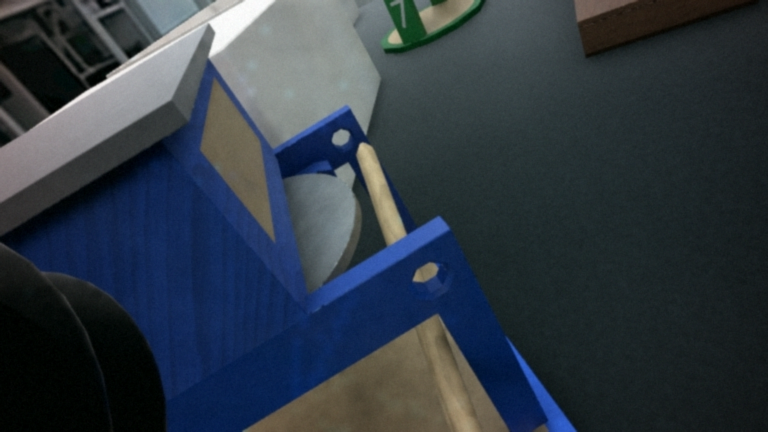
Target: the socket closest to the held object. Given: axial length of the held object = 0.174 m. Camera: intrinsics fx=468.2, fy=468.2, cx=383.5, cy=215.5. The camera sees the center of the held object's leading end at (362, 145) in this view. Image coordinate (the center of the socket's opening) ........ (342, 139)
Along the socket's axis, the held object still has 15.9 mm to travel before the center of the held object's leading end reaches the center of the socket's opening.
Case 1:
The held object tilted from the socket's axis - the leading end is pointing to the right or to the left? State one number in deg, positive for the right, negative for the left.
1
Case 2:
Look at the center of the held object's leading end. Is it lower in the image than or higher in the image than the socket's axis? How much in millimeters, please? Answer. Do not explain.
2.0 mm higher
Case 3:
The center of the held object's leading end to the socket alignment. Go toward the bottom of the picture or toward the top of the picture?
down
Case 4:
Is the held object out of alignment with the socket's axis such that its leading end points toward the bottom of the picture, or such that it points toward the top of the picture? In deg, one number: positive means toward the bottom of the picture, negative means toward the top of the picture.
-17
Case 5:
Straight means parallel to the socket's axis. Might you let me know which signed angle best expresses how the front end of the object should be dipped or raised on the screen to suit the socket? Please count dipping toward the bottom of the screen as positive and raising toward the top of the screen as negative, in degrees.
+17°
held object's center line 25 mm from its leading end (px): (375, 180)
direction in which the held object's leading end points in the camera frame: [-0.25, -0.69, 0.68]
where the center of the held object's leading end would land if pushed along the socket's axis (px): (355, 134)
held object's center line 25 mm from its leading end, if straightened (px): (377, 165)
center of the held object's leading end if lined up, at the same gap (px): (349, 151)
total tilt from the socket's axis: 17 deg
